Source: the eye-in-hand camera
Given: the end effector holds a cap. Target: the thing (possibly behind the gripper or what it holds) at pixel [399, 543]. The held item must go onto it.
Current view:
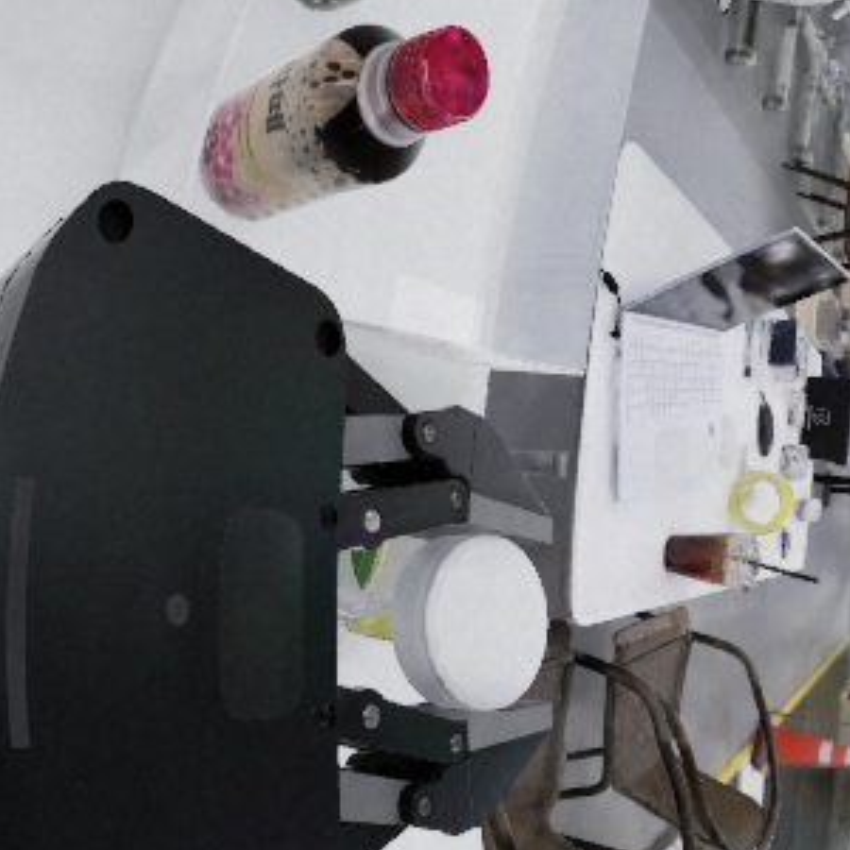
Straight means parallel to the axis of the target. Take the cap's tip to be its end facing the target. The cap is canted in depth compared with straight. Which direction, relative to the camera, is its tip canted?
Away from the camera
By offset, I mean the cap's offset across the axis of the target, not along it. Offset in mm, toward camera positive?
-5 mm
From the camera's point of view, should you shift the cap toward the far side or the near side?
The near side
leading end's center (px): (457, 621)
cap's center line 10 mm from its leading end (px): (487, 622)
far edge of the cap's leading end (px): (514, 626)
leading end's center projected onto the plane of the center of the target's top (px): (402, 610)
